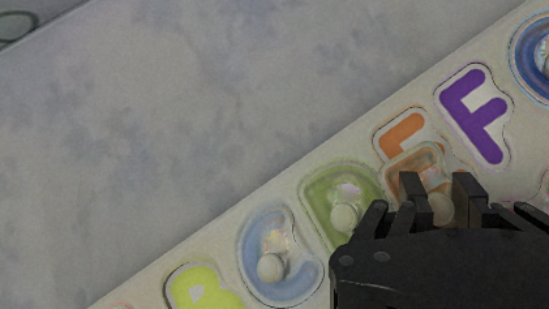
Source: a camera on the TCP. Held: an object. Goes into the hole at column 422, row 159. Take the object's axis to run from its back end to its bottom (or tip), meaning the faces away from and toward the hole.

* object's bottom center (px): (432, 201)
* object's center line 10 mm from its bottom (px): (438, 200)

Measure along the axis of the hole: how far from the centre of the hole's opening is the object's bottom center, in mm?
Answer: Hard to tell from nearly end-on: about 5 to 28 mm. A look from the side would help.

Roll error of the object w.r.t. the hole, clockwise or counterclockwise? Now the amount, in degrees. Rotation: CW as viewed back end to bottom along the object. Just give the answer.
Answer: 4° clockwise

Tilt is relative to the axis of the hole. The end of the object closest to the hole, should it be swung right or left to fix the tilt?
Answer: It should be swung right.

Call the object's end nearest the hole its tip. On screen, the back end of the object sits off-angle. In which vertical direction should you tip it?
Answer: Down

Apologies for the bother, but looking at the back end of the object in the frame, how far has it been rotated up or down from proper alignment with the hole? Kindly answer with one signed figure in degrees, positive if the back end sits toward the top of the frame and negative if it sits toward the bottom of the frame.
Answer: +4°

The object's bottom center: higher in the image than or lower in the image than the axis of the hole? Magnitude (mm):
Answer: 18.1 mm lower

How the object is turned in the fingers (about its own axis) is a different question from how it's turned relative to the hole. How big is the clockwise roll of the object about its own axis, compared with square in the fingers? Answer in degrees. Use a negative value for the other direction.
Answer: -31
